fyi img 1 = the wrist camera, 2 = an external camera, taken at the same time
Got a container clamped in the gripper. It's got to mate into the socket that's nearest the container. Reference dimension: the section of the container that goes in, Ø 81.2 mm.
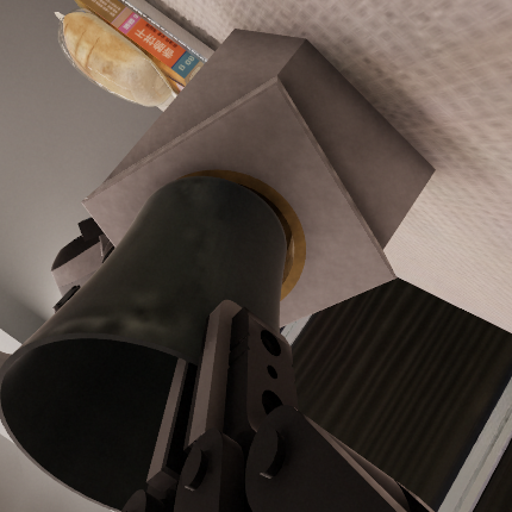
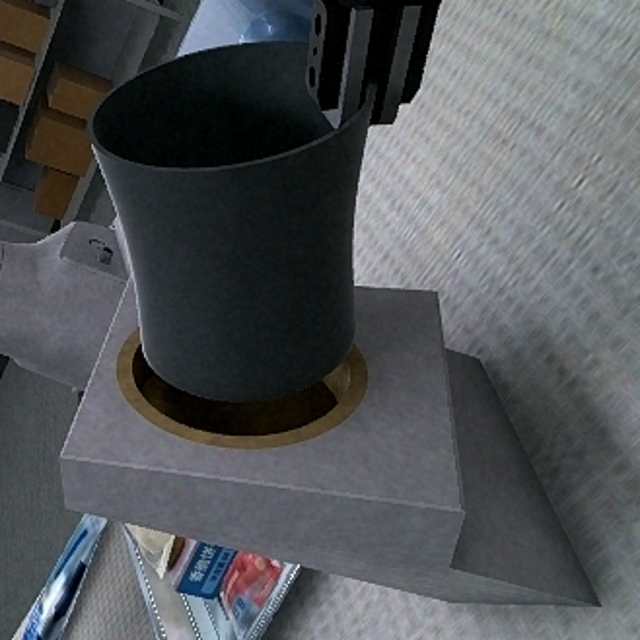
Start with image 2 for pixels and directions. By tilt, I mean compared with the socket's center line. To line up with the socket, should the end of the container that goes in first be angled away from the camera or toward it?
toward

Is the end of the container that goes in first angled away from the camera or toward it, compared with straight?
away

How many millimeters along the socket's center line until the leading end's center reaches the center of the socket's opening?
8 mm

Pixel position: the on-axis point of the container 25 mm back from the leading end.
x=240, y=281

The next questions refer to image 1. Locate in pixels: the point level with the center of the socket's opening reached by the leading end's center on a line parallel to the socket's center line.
x=212, y=232

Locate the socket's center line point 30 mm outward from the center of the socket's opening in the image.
x=212, y=283

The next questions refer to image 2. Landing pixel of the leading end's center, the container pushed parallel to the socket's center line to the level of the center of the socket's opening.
x=244, y=349

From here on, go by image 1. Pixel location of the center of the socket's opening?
x=220, y=248

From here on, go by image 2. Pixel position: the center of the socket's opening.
x=237, y=364

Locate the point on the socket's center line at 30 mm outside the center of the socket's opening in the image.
x=241, y=300

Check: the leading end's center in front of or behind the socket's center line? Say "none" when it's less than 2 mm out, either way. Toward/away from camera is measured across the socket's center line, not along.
Behind

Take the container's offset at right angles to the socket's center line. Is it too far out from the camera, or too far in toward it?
Too far out from the camera, 10 mm.

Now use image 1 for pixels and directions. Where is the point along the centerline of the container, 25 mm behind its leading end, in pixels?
x=199, y=274

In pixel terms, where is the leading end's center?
x=210, y=240

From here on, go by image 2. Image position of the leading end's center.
x=245, y=332

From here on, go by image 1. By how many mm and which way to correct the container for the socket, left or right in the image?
7 mm right

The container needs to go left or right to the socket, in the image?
Right
